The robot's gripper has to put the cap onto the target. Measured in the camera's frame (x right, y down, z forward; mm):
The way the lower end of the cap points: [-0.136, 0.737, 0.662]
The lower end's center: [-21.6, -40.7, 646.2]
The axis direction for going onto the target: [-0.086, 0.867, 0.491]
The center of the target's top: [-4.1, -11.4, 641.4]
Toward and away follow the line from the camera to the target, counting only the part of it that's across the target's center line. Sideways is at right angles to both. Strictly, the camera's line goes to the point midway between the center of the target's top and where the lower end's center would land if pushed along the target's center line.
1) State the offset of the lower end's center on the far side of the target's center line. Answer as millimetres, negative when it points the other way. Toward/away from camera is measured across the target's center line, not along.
18.2

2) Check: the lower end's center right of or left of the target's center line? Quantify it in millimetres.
19.9 mm left

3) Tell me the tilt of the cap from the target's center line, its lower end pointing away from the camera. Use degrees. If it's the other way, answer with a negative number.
12

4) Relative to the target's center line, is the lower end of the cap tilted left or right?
left
